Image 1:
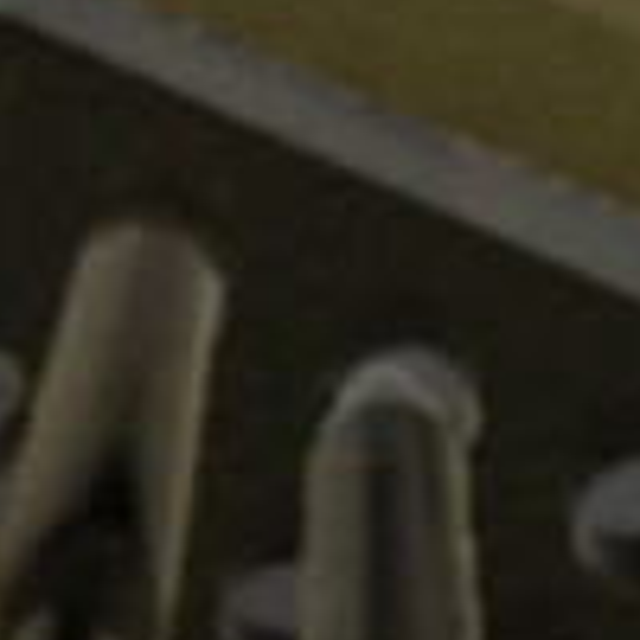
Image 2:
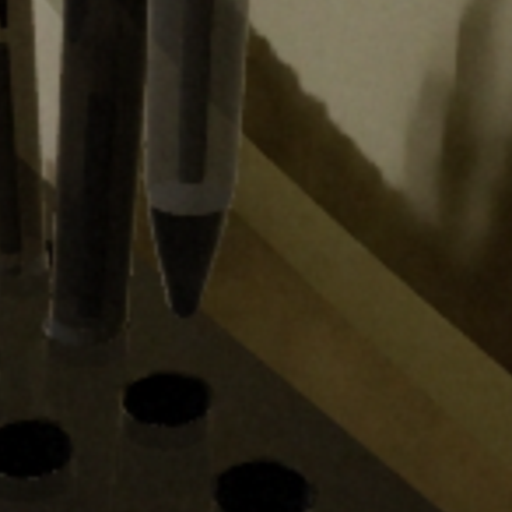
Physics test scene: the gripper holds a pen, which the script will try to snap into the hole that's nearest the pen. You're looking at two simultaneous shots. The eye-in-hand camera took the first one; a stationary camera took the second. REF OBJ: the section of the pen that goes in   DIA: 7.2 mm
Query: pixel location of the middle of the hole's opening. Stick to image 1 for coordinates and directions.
[403, 418]

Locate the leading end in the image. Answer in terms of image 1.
[383, 385]

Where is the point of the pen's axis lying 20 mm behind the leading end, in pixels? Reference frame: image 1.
[386, 496]

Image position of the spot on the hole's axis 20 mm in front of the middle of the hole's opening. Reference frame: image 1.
[411, 531]

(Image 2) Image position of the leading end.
[184, 313]

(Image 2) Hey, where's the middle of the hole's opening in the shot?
[166, 398]

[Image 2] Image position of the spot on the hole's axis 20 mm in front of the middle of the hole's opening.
[172, 249]

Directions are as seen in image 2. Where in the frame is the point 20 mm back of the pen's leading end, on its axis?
[191, 154]

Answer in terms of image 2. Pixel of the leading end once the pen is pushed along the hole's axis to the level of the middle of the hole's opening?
[181, 371]

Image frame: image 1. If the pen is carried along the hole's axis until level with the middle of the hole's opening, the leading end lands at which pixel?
[381, 342]

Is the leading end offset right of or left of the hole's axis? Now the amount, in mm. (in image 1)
1.2 mm left

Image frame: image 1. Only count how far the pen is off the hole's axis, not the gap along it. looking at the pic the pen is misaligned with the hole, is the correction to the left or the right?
to the right

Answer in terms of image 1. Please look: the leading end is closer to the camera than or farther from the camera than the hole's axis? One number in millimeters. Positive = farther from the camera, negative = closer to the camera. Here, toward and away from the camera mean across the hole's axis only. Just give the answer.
-6.1

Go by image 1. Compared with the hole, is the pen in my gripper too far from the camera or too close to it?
It's too close to the camera.

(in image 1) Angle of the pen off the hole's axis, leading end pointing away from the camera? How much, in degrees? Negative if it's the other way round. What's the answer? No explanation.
1
